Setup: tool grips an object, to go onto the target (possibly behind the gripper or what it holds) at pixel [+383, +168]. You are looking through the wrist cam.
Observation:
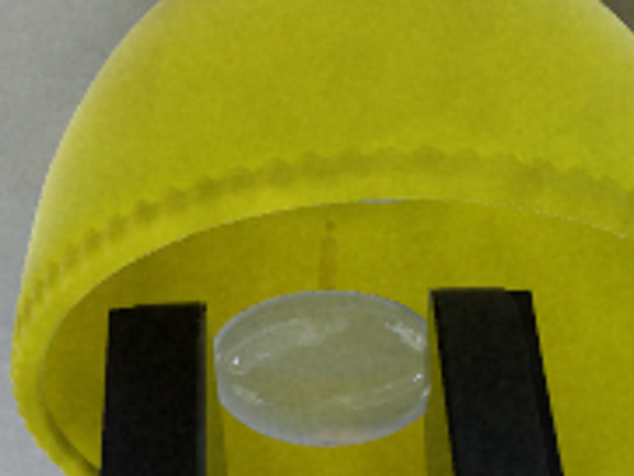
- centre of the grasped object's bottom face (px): [326, 335]
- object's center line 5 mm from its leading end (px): [329, 395]
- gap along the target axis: 18.9 mm
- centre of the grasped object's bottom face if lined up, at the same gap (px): [397, 360]
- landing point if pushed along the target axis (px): [319, 143]
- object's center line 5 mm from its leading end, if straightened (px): [329, 392]
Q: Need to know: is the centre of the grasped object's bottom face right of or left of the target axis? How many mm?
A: 5.5 mm left
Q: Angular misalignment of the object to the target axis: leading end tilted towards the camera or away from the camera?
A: towards
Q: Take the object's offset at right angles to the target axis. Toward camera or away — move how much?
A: 4.2 mm away from the camera.
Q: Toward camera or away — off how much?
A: 4.2 mm toward the camera.
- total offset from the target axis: 6.9 mm
